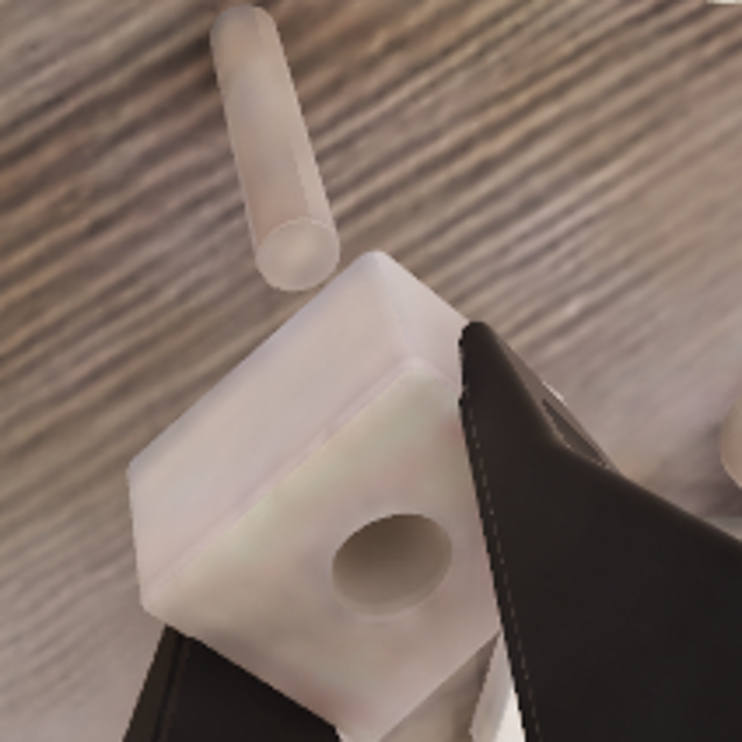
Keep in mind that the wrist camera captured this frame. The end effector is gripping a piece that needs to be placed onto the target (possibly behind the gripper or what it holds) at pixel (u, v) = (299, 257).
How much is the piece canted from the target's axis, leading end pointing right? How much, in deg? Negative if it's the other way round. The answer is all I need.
-1.2
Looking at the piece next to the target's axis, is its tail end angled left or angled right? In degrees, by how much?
1.2° right
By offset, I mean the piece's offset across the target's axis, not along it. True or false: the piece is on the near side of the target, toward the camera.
False
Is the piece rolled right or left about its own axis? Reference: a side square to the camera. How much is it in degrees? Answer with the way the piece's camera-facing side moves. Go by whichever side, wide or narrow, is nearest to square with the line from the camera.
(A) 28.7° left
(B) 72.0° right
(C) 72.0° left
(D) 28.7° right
A
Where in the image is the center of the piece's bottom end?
(352, 434)
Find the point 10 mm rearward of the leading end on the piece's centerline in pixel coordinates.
(376, 514)
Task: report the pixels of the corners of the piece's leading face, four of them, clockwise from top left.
(118, 470), (372, 238), (567, 401), (334, 613)
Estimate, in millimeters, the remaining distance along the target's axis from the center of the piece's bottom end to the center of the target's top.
23 mm
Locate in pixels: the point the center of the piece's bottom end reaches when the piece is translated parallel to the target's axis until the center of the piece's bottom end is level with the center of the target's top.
(312, 281)
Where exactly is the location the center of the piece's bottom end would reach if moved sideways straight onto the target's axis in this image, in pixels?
(337, 407)
